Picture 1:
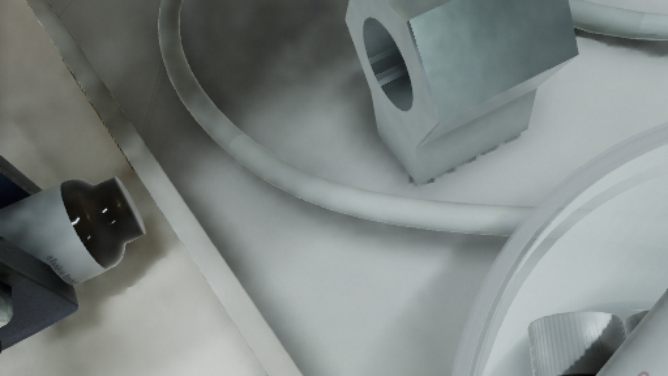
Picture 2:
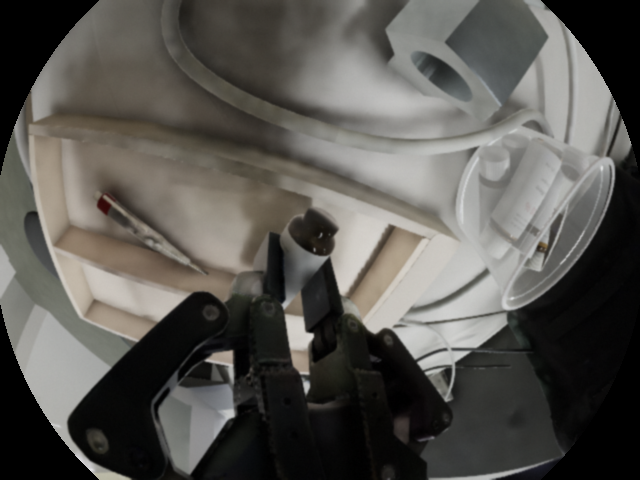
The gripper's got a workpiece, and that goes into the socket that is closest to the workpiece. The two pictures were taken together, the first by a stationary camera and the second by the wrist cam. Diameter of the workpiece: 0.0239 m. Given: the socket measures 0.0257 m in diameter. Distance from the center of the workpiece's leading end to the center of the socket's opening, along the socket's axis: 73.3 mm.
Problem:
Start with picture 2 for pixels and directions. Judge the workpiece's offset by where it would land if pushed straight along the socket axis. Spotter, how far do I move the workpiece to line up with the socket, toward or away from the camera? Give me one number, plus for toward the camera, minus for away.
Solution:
+6 mm

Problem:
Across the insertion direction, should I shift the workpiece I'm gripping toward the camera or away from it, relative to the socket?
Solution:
I should shift it toward the camera.

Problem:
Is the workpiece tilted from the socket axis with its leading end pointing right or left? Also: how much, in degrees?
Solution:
left, 1.1°

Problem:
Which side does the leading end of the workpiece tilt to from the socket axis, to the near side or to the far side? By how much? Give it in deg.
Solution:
far side, 1.2°
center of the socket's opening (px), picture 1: [386, 65]
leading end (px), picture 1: [130, 205]
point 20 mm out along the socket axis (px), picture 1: [317, 98]
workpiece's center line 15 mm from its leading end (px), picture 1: [71, 232]
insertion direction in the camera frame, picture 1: [0.89, -0.44, 0.15]
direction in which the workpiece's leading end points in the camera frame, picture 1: [0.88, -0.43, 0.17]
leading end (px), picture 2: [324, 218]
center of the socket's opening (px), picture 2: [441, 76]
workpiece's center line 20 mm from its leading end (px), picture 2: [301, 249]
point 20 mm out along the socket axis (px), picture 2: [409, 117]
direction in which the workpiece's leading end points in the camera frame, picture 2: [0.52, -0.70, -0.49]
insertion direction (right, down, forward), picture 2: [0.53, -0.68, -0.51]
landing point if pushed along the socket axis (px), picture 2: [433, 77]
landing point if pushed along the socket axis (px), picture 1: [388, 83]
